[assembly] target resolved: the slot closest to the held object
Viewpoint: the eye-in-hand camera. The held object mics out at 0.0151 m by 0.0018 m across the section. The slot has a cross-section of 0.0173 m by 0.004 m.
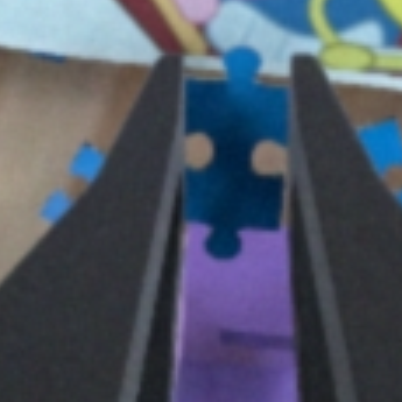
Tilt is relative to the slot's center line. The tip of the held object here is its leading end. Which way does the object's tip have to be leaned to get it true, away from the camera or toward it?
Away
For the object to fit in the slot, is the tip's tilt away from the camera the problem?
No
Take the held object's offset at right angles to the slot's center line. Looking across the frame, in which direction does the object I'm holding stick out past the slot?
To the left.
